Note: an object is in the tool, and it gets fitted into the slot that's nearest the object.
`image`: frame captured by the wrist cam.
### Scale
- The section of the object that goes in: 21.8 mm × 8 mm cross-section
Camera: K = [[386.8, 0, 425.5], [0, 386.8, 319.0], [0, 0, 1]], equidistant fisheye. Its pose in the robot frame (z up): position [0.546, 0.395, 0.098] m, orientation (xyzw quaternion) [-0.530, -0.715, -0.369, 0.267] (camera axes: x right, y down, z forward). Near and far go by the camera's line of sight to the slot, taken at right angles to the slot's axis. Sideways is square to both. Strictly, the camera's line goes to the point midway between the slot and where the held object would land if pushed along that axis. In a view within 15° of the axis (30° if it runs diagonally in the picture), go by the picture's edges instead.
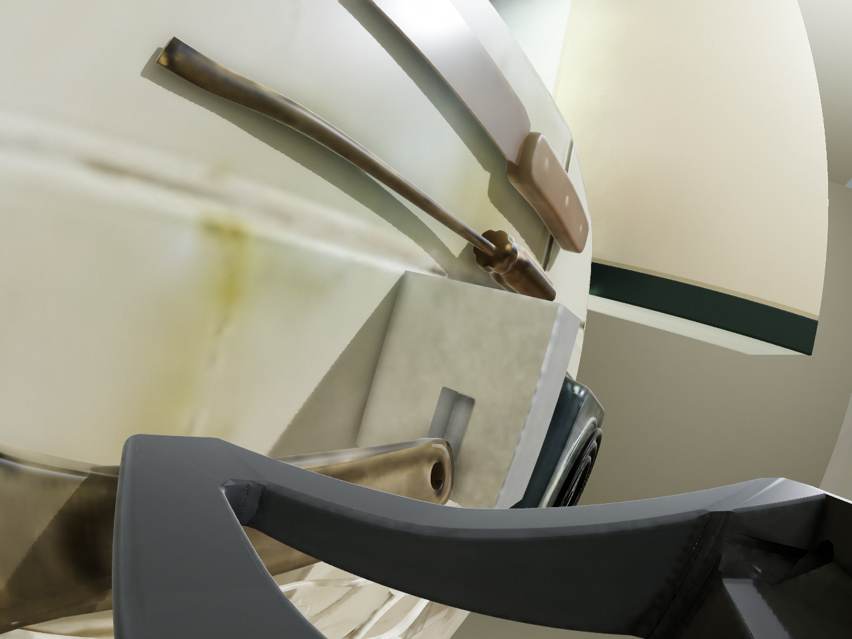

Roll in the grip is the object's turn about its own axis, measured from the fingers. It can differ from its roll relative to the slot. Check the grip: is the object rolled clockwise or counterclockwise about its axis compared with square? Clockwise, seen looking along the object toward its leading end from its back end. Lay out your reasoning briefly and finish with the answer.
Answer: Across its leading end, its midline runs from (443, 488) to (444, 449)
Square in the fingers, that would run from (437, 486) to (451, 451)
So it's rolled about 22° counterclockwise
So: counterclockwise
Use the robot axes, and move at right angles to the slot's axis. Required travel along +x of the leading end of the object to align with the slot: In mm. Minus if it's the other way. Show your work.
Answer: Move toward the bottom of the picture ≈ -12.6 mm, along [0.81, 0.00, 0.58]
Move to the far side ≈ -0.9 mm, along [0.58, 0.00, -0.81]
x: -12.6 × 0.81 + -0.9 × 0.58 = -10.7 mm
So: -10.7
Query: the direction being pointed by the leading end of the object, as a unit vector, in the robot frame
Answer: [0.07, 0.99, -0.08]
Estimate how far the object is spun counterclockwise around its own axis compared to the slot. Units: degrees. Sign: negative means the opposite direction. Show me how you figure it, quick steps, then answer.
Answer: Across its leading end, its midline runs from (443, 488) to (444, 449)
Matched to the slot, that would run from (437, 486) to (450, 450)
So it's rolled about 21° counterclockwise
So: +21
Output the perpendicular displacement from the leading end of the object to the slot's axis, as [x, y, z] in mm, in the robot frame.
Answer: [-10.8, 0.0, -6.6]
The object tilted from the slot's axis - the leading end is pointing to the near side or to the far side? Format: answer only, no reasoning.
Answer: far side
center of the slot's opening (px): (447, 429)
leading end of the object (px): (444, 469)
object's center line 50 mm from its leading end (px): (342, 495)
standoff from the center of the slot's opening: 5.8 mm
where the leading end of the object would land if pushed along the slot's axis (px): (453, 466)
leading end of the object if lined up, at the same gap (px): (437, 431)
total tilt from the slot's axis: 6°
